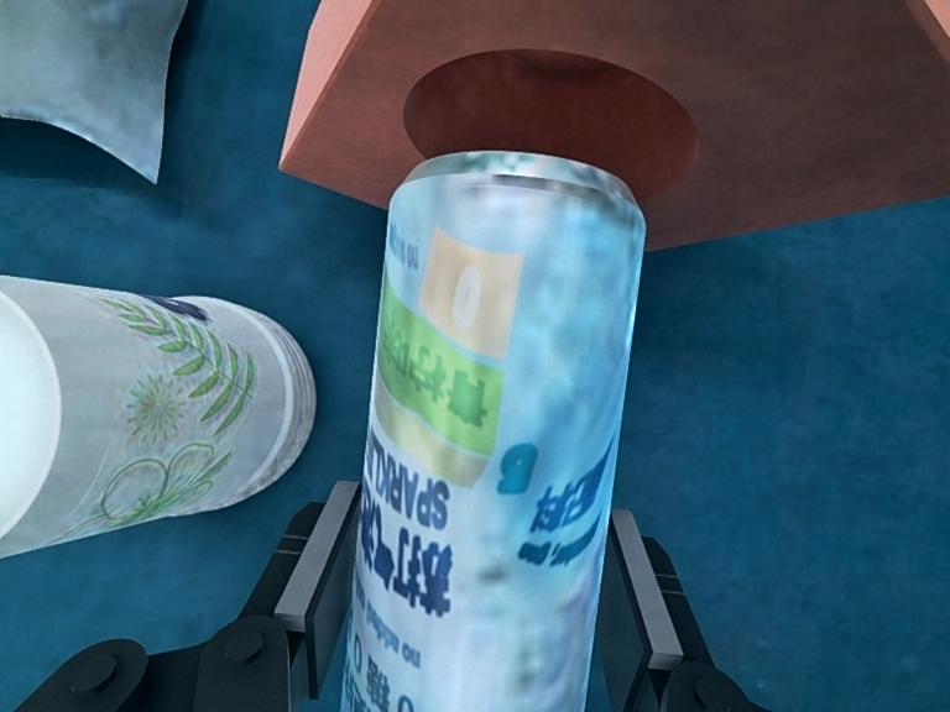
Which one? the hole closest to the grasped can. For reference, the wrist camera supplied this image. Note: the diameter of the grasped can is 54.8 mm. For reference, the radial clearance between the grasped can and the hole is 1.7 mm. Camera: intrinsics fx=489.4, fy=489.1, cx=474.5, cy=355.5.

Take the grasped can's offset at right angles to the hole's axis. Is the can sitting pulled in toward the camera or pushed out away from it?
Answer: Pushed out away from the camera, 8 mm.
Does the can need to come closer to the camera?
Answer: Yes.
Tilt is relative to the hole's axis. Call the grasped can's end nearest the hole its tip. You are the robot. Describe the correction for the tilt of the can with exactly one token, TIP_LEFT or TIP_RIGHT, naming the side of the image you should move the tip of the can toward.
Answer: TIP_RIGHT
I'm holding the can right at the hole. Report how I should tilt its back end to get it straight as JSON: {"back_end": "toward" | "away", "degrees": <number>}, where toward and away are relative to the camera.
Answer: {"back_end": "toward", "degrees": 8}
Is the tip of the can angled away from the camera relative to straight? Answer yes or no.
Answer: no
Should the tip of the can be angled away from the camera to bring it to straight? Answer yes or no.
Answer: yes
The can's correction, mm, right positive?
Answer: 4 mm
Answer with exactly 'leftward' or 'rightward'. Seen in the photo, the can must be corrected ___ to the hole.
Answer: rightward
